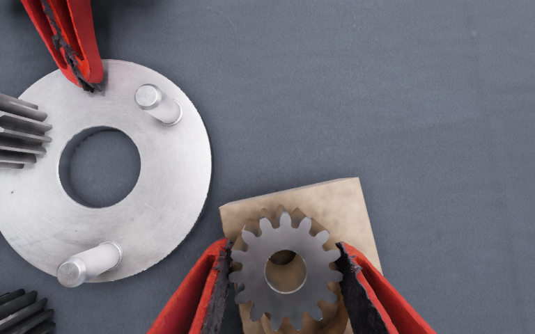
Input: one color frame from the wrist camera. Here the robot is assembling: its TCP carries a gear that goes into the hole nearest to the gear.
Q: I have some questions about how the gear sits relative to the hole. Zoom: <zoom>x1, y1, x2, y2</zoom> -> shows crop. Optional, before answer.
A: <zoom>150, 34, 450, 334</zoom>
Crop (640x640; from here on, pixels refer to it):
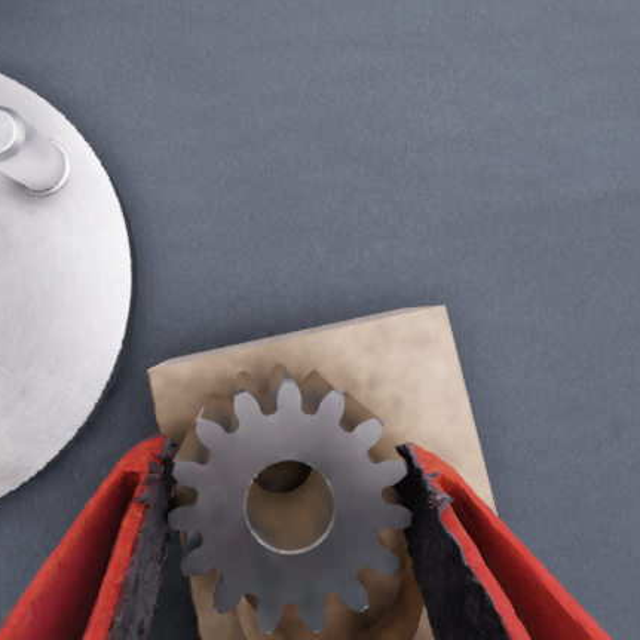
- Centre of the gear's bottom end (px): (279, 458)
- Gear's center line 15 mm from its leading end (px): (285, 483)
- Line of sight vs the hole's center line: 30°
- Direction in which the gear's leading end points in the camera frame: [-0.01, 0.06, 1.00]
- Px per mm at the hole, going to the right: 4.4
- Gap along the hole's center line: 2.8 mm
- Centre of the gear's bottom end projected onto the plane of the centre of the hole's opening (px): (278, 454)
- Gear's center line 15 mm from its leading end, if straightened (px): (284, 482)
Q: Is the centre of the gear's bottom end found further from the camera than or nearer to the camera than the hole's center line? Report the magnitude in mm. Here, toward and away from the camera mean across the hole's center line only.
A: 30.5 mm nearer
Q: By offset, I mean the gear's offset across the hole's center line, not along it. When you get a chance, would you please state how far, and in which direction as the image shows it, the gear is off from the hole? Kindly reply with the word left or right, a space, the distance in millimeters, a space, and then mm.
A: left 3.4 mm
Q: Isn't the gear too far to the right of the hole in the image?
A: No
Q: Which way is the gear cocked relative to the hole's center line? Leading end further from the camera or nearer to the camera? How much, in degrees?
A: 1° nearer
